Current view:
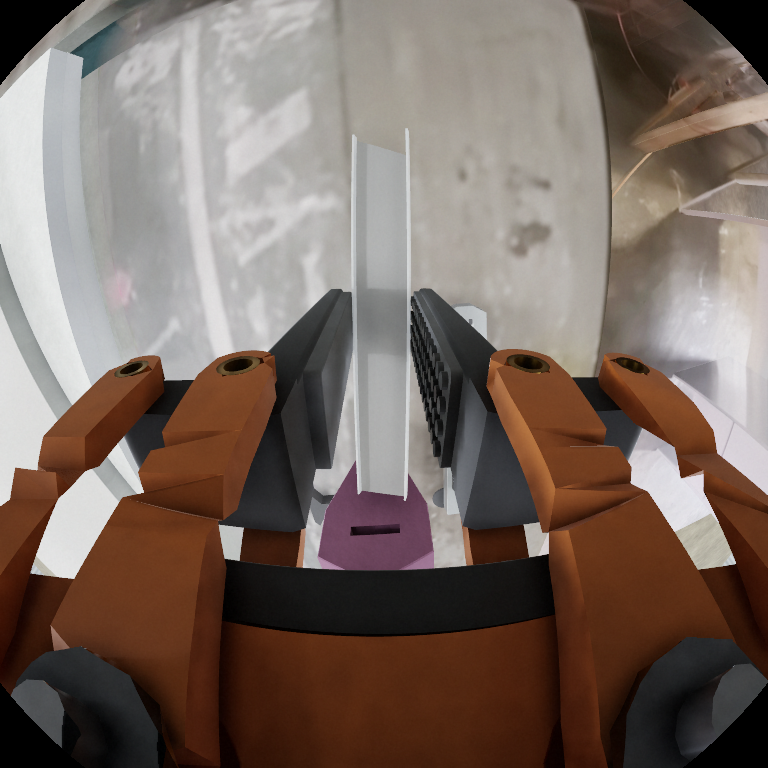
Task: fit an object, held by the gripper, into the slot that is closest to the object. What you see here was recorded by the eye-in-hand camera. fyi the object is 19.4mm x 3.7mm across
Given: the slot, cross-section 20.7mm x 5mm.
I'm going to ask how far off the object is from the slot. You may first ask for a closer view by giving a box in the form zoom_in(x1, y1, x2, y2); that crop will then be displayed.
zoom_in(170, 240, 490, 560)
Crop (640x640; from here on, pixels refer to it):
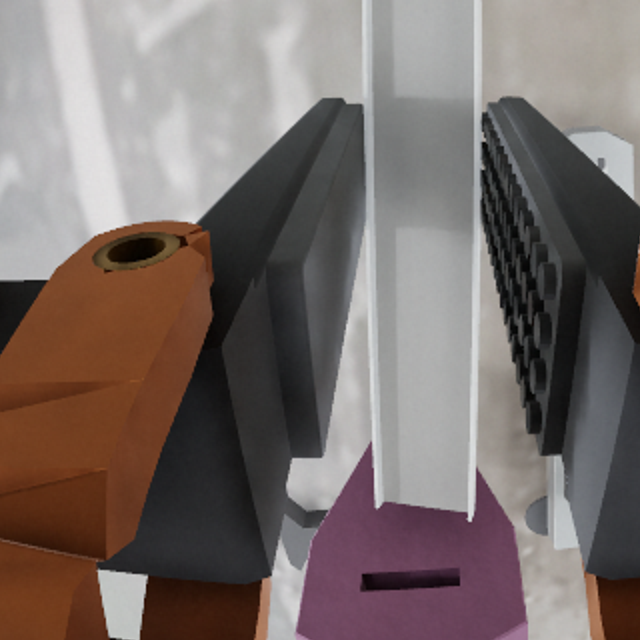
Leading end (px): (424, 509)
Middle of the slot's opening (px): (410, 580)
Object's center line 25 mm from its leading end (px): (424, 397)
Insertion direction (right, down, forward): [0.10, 0.89, 0.44]
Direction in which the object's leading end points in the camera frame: [0.00, 0.96, 0.26]

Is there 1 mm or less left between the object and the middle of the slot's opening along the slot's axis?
No
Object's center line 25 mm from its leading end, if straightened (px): (409, 410)
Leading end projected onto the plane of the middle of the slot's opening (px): (432, 560)

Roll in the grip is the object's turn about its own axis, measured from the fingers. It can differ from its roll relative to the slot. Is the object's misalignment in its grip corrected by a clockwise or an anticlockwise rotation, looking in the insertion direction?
Anticlockwise

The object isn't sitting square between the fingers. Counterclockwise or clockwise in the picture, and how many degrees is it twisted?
Clockwise, 15°

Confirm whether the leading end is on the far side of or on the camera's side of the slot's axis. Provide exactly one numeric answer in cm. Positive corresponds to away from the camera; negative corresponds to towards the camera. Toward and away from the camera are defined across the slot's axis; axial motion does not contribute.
0.45

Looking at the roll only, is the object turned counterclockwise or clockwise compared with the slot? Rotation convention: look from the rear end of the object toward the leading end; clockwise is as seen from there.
Clockwise

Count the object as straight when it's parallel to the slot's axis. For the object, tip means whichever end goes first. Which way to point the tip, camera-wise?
Away from the camera.

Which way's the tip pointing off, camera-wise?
Toward the camera.
